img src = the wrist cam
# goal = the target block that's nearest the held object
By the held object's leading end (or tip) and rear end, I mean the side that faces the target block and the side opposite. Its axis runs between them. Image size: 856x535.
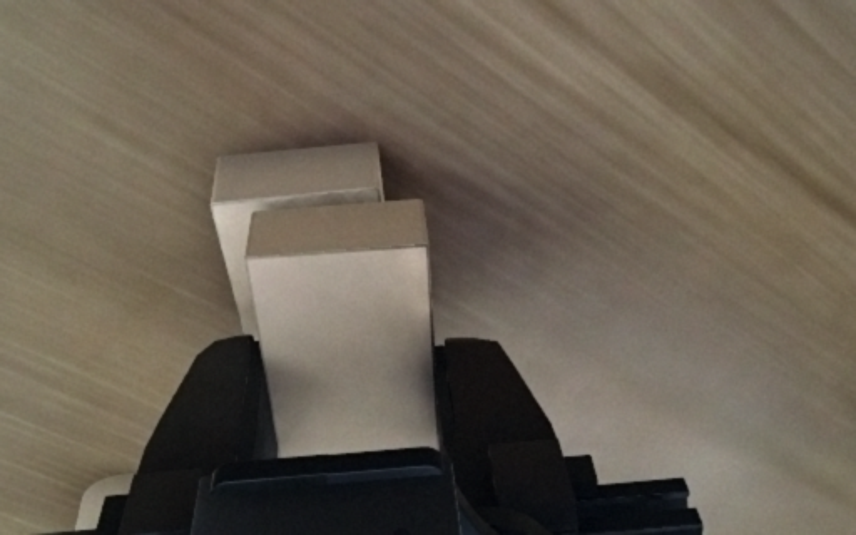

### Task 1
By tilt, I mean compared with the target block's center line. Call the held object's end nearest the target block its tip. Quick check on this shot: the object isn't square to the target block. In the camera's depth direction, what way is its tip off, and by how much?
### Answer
Away from the camera, 8°

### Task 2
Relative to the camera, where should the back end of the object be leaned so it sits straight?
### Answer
Away from the camera

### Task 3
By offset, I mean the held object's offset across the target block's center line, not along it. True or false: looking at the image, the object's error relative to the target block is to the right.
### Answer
True

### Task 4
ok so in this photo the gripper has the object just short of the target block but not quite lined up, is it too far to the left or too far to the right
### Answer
too far to the right
